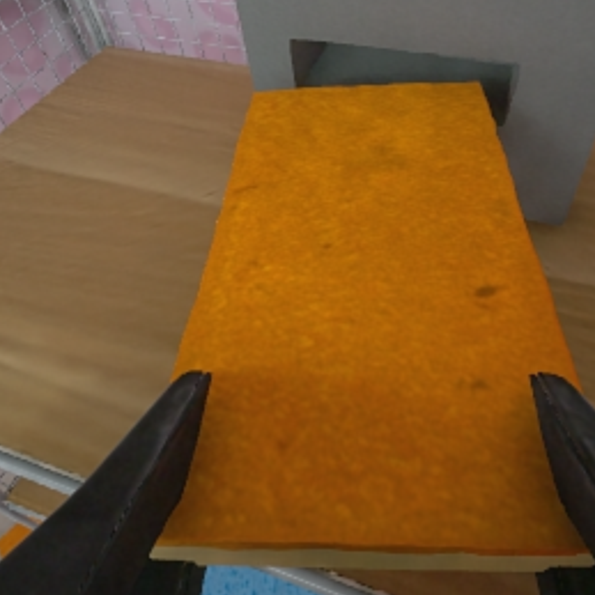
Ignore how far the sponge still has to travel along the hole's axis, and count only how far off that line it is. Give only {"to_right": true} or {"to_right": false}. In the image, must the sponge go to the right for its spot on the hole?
{"to_right": true}
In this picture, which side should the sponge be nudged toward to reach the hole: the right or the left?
It should be nudged toward the right.
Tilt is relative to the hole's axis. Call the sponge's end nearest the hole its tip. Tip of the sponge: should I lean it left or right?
Right.
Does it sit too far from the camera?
Yes.
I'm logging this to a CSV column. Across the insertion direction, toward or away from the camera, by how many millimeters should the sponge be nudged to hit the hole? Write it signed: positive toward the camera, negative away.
5
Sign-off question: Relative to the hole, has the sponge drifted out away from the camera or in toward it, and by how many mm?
Out away from the camera, 5 mm
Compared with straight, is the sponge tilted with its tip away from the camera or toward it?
It's tilted with its tip away from the camera.
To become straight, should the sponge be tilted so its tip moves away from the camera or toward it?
It should be tilted so its tip moves toward the camera.
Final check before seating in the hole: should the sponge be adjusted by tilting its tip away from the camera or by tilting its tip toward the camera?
It should be adjusted by tilting its tip 9° toward the camera.
